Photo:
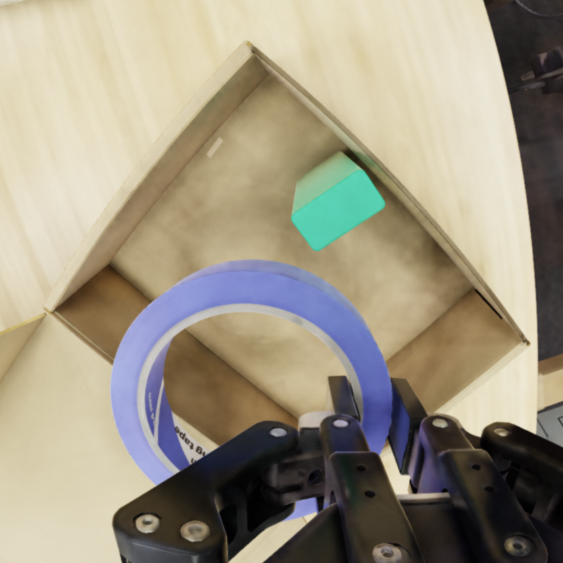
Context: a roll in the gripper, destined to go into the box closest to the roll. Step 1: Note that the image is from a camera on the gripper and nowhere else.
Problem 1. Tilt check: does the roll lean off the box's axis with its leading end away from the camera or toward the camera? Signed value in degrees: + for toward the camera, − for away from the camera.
-9

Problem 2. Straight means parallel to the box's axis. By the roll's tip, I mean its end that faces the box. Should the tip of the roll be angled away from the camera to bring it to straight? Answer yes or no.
no

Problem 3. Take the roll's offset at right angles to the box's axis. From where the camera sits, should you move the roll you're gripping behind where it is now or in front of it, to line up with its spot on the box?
In front
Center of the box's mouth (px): (283, 325)
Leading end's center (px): (254, 386)
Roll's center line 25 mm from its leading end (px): (248, 416)
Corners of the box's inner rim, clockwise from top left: (255, 49), (525, 337), (303, 503), (49, 313)
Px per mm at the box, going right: 2.4
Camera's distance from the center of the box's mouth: 18.3 cm
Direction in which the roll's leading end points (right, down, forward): [0.00, -0.29, 0.96]
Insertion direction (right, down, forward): [0.03, -0.44, 0.90]
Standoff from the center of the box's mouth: 17 mm
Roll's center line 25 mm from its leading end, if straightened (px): (247, 425)
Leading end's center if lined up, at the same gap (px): (281, 345)
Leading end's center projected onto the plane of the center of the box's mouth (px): (258, 365)
